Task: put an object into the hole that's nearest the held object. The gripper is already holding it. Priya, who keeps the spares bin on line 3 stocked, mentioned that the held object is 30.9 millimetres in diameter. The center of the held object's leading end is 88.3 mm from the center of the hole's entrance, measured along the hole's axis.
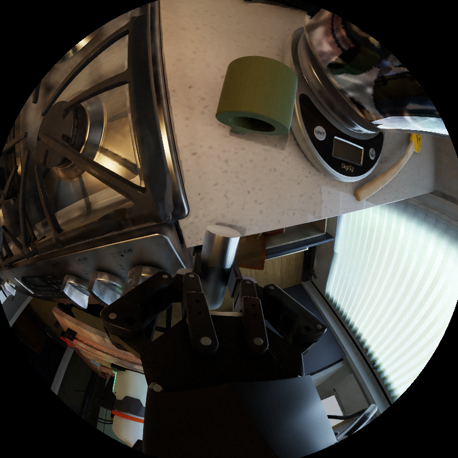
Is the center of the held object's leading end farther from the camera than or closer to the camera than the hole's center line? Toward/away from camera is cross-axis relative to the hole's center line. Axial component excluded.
Farther
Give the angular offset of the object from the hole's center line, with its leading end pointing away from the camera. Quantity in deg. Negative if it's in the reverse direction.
6
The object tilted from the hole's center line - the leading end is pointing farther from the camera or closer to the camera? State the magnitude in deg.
6° farther
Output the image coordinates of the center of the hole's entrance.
[252, 124]
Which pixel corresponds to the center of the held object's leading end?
[223, 230]
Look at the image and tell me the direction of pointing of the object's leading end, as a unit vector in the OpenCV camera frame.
[0.22, -0.94, -0.26]
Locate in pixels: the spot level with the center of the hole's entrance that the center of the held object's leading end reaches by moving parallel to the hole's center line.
[244, 127]
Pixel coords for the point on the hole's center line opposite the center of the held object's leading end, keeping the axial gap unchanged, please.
[228, 238]
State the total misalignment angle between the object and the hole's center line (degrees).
7
